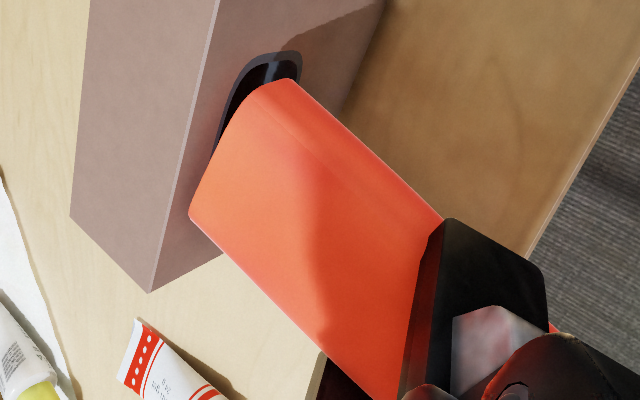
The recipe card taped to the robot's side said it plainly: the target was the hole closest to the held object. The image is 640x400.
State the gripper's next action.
Tilt the held object's back end 5° up in the image and 10° toward the camera, pivoting on its leading end. Move the held object 3.4 mm up in the image and 8.2 mm away from the camera. Then guide it straight in.
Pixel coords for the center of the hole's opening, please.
(249, 142)
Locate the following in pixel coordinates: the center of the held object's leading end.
(237, 151)
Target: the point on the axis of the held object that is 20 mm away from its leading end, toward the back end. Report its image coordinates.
(300, 211)
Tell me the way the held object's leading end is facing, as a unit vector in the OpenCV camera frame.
[-0.72, -0.67, 0.17]
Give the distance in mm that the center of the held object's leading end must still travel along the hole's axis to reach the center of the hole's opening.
3.5 mm
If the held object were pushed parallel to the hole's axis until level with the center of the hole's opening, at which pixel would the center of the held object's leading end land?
(226, 142)
